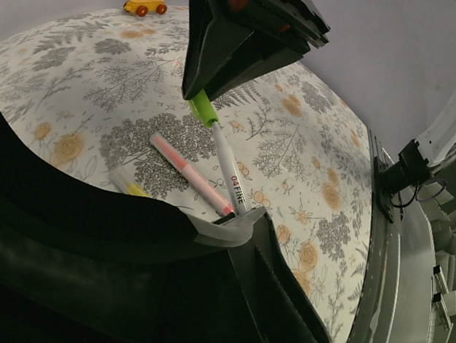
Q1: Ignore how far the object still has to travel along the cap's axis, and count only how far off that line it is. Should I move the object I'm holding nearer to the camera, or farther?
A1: I should move it farther.
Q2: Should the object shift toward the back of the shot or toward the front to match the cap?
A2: Toward the back
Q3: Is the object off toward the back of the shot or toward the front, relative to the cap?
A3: Toward the front
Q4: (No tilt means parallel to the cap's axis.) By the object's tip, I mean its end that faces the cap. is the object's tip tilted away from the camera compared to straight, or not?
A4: no
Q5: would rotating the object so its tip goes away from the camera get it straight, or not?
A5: yes
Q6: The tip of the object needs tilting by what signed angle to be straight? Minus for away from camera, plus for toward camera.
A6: -2°
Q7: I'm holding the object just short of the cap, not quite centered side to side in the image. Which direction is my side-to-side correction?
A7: Leftward.
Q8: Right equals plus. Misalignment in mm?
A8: 2.2 mm
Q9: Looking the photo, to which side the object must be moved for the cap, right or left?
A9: Left
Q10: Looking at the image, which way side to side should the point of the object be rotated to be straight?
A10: Left
